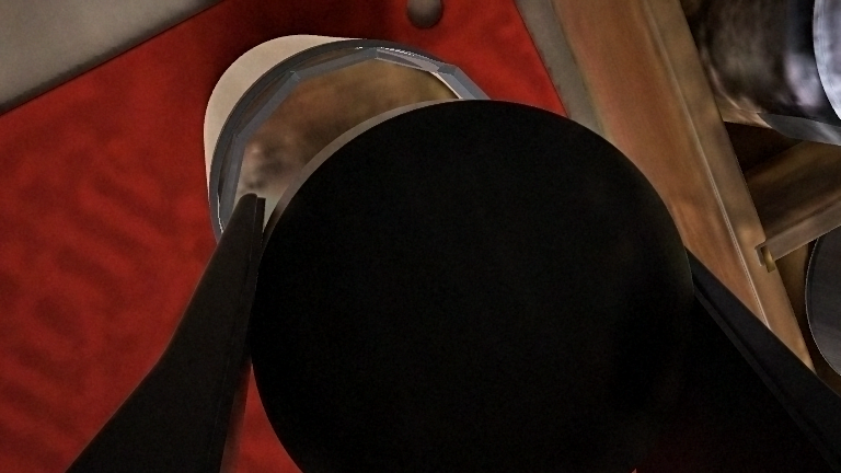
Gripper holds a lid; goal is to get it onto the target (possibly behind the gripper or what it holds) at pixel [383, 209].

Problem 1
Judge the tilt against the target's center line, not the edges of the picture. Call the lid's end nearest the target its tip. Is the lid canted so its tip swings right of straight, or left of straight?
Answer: Right
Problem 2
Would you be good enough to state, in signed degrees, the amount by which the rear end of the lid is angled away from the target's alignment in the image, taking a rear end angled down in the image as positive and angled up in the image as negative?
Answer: -3°
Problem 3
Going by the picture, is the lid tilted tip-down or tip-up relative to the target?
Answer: tip-down
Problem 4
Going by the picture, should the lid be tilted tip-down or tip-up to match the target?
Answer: tip-up
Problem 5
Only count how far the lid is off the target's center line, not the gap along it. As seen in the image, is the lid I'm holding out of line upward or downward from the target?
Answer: downward
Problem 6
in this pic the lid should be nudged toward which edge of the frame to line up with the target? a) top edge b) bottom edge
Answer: a
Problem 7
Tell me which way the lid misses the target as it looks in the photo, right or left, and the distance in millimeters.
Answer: Right, 5.3 millimeters
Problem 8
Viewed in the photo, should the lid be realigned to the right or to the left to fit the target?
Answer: Left
